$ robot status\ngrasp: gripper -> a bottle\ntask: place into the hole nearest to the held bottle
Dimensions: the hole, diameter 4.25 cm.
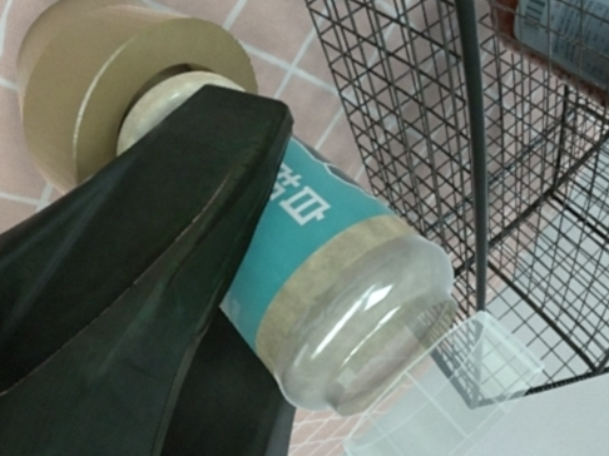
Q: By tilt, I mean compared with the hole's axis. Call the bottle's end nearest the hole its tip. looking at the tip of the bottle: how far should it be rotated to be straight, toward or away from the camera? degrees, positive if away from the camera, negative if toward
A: -5°
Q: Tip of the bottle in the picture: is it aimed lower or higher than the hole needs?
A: higher
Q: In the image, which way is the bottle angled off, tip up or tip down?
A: Tip up
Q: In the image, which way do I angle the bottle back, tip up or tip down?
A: Tip down
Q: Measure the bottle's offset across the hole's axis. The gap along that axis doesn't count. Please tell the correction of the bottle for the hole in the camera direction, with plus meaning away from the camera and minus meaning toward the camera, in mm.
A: +9.2 mm
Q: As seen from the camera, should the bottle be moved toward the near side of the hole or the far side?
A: far
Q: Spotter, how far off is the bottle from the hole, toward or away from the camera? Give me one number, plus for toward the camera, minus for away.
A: +9.2 mm
